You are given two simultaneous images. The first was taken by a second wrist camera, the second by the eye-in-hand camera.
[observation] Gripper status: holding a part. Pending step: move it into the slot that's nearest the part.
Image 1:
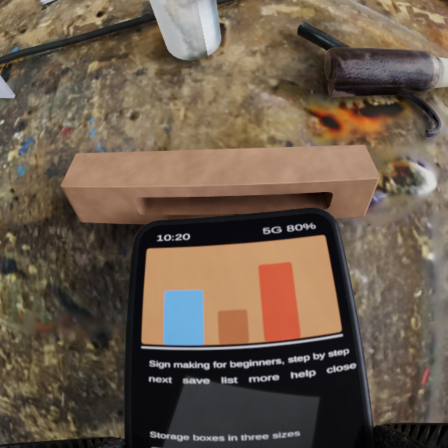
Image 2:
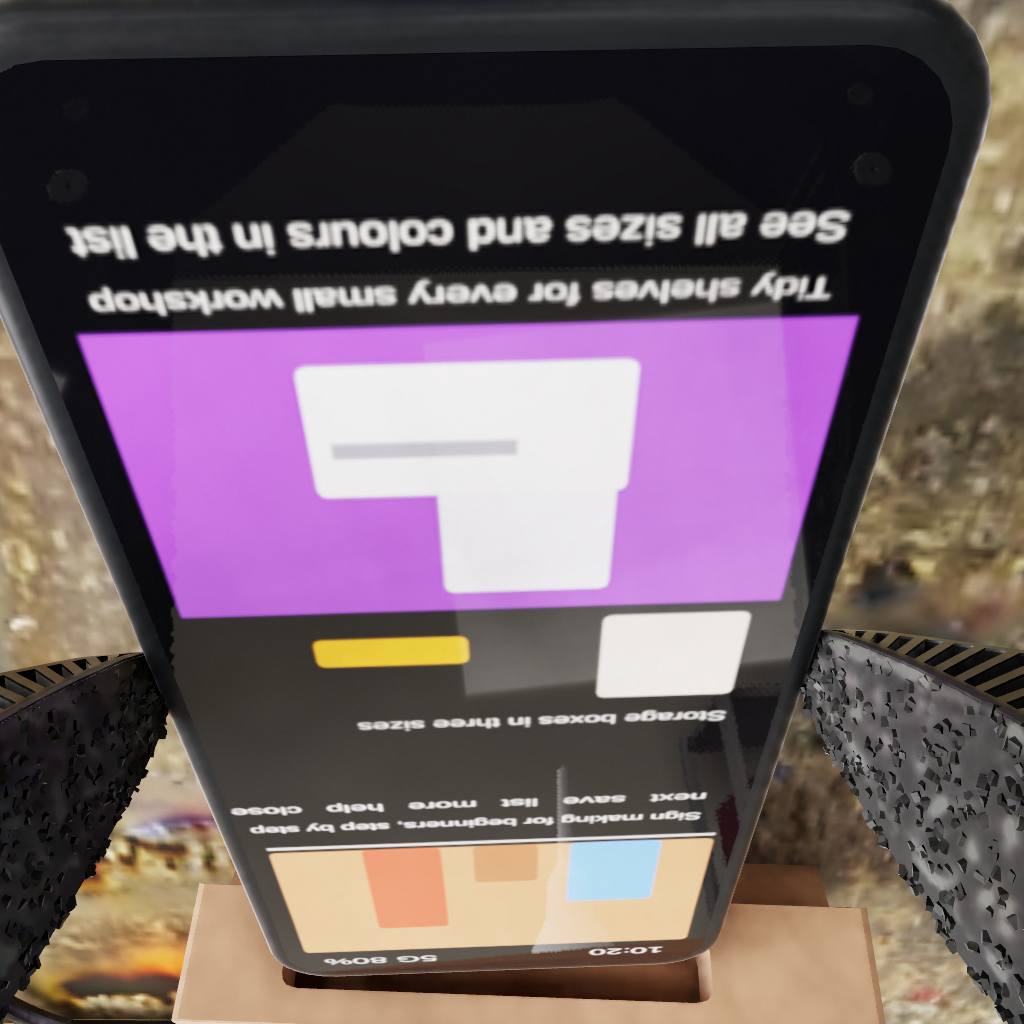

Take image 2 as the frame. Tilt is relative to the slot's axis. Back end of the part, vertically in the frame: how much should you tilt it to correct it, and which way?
11°, down

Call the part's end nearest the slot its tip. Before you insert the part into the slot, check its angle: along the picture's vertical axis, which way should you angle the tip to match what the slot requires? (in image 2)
Up

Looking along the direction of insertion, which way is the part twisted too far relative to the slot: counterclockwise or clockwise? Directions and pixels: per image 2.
counterclockwise

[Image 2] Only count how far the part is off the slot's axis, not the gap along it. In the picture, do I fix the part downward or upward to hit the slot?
Fix it downward in the picture.
